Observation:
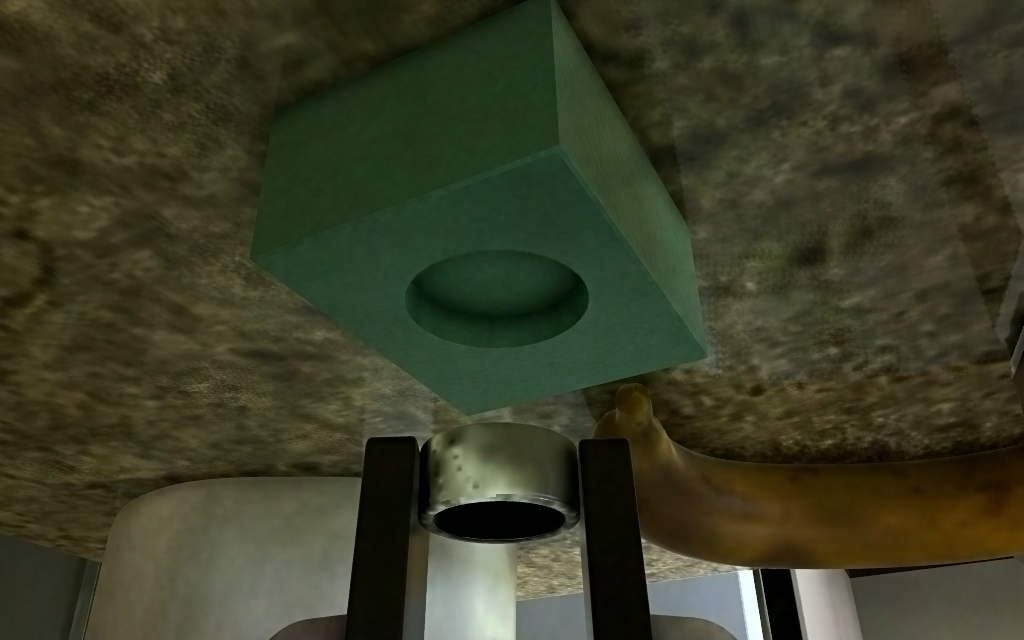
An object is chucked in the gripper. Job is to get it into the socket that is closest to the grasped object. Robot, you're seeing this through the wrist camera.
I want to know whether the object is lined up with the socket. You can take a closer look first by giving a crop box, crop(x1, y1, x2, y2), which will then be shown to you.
crop(310, 170, 740, 600)
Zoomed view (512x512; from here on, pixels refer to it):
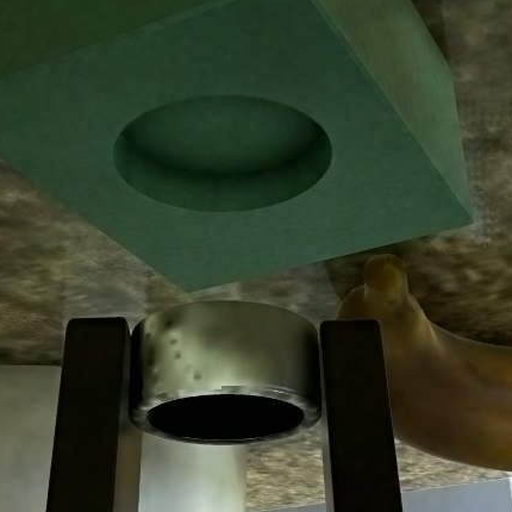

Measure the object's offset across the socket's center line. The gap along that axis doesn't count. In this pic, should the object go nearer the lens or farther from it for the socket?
Nearer

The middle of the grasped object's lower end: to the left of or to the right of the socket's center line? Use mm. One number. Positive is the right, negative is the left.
0.0

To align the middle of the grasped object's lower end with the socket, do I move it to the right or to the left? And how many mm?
0.0 mm

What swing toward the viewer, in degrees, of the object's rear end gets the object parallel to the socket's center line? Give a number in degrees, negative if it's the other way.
+1

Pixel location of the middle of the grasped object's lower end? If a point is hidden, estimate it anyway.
(224,335)

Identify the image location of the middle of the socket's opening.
(222,158)

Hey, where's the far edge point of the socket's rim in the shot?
(223,212)

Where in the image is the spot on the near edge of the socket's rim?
(222,94)

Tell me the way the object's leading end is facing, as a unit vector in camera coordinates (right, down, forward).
[-0.01, -0.87, 0.50]

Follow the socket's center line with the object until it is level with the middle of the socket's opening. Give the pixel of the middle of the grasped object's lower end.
(223,175)

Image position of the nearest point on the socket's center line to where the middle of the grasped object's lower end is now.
(224,321)

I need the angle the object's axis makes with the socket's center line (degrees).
1°
